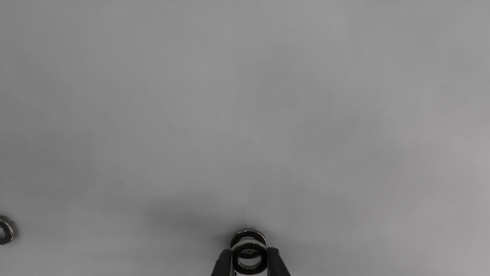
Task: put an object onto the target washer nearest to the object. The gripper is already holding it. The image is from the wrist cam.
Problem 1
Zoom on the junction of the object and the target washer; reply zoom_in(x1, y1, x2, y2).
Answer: zoom_in(200, 176, 300, 276)
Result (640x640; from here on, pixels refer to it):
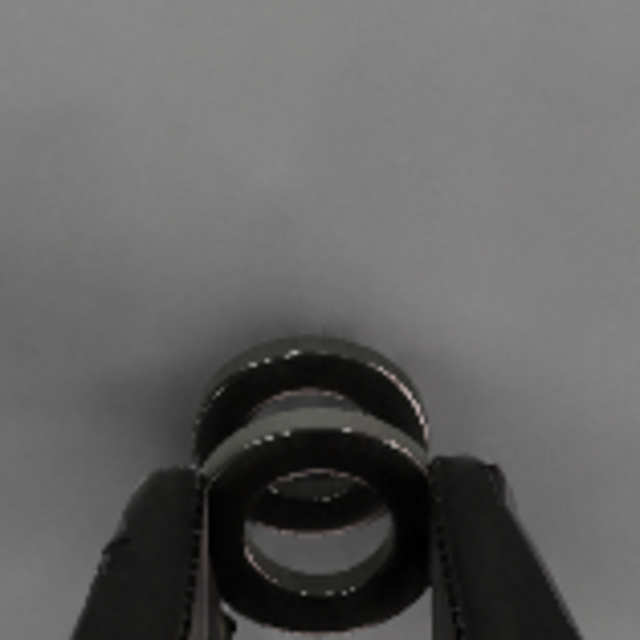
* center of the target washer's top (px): (310, 449)
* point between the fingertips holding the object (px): (319, 522)
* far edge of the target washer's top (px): (311, 540)
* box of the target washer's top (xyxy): [189, 353, 430, 539]
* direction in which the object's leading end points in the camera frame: [0.00, -0.26, 0.97]
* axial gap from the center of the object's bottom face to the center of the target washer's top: 7.8 mm
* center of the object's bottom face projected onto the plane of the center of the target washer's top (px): (317, 429)

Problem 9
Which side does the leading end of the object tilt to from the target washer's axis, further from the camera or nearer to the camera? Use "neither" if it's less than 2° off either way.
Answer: further

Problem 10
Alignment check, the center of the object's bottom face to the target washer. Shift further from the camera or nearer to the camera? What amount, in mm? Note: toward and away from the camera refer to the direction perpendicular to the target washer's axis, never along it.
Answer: further, 2.1 mm
